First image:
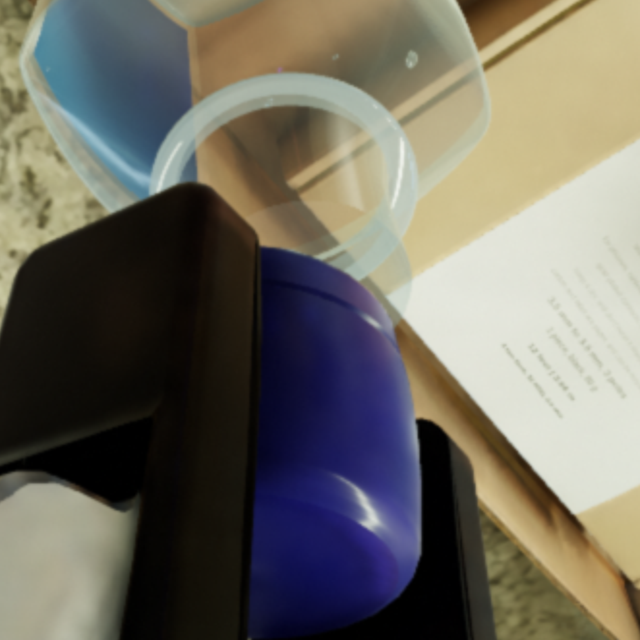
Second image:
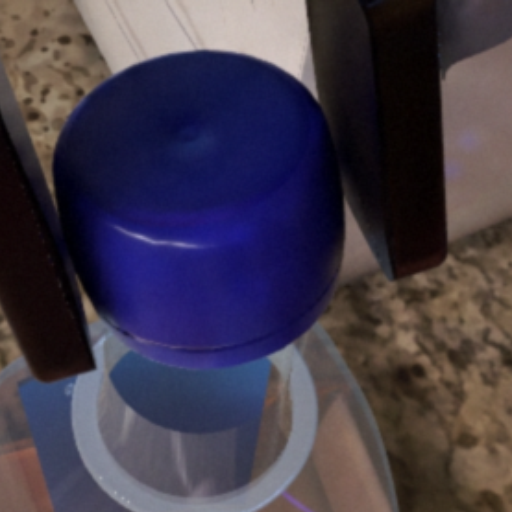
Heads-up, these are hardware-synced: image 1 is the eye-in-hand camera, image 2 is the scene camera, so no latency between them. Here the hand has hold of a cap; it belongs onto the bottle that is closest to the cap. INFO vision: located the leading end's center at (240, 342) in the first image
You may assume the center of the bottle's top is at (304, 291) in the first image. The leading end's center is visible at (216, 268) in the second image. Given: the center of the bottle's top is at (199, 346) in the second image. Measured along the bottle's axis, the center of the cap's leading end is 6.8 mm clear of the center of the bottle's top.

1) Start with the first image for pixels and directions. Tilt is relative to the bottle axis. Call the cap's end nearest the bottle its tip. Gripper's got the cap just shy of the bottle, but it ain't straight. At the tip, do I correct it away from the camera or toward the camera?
Away
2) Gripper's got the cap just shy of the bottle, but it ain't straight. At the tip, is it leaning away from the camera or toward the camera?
Toward
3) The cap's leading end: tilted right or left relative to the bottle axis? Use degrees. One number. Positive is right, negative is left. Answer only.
7
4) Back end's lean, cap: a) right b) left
b
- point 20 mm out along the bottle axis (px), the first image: (338, 441)
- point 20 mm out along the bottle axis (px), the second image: (203, 262)
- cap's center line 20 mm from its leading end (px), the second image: (190, 148)
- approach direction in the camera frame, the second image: [-0.10, 0.46, 0.88]
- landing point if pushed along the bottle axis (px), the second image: (214, 295)
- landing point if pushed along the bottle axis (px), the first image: (235, 298)
